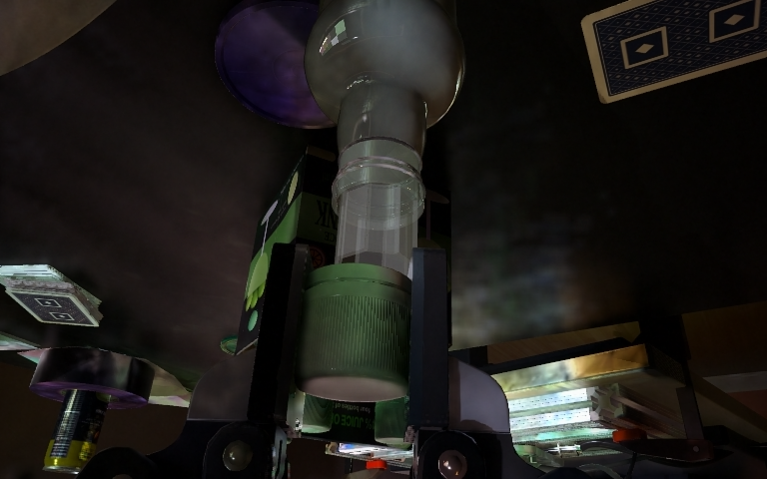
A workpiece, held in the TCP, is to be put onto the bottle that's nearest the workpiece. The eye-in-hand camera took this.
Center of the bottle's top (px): [374, 268]
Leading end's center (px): [359, 287]
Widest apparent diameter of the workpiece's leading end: 112 px
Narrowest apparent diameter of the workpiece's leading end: 45 px
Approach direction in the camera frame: [0.04, -0.87, 0.49]
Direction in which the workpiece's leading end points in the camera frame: [0.04, -0.88, 0.48]
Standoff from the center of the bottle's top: 8.3 mm
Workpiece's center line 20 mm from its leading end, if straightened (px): [353, 375]
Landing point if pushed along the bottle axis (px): [361, 254]

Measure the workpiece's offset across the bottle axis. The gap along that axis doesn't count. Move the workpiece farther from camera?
Yes

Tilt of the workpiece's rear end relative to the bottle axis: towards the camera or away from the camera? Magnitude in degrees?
Away, 1°
